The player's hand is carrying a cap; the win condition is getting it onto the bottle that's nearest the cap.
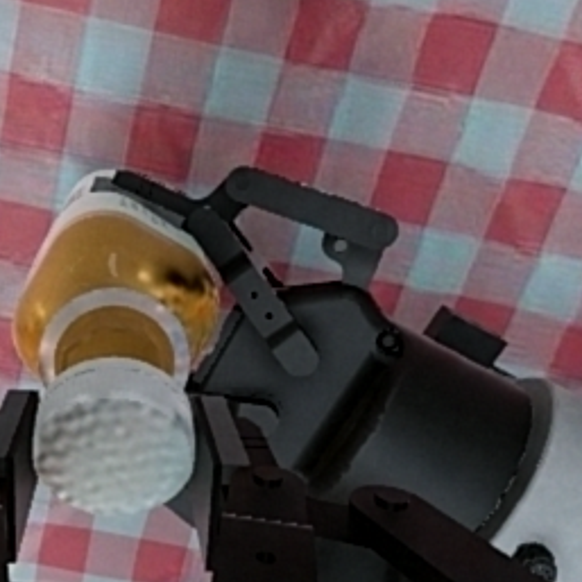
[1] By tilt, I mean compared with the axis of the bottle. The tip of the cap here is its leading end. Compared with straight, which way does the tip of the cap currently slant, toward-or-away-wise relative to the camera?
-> Toward the camera
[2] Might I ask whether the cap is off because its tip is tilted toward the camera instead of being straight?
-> Yes
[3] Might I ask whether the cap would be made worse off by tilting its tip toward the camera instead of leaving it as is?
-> Yes
